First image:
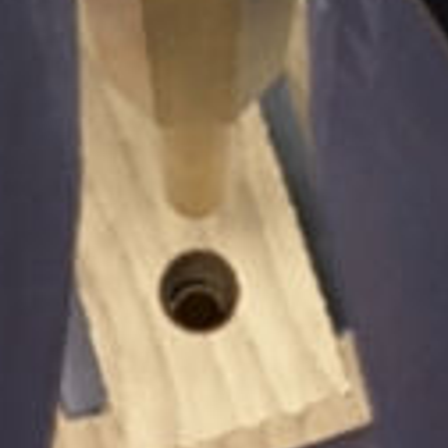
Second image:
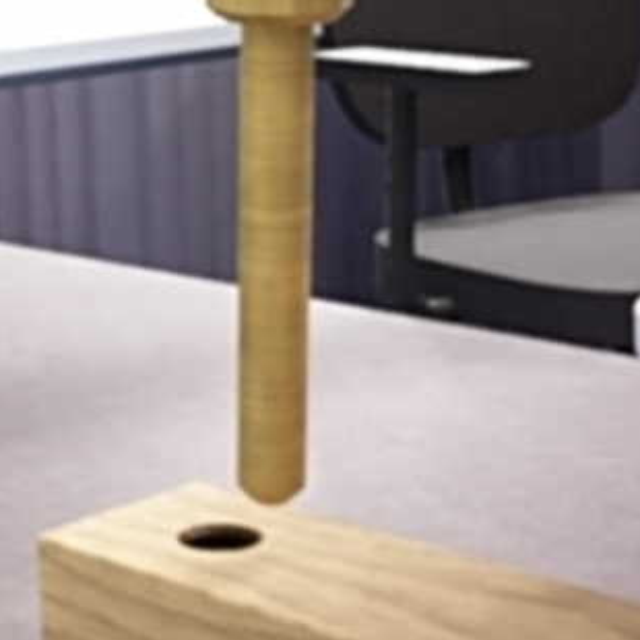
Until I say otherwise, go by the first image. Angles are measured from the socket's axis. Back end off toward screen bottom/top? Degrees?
Toward screen top, 4°

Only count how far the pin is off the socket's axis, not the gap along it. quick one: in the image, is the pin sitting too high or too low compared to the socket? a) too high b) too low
a

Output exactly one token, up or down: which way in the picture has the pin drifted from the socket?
up
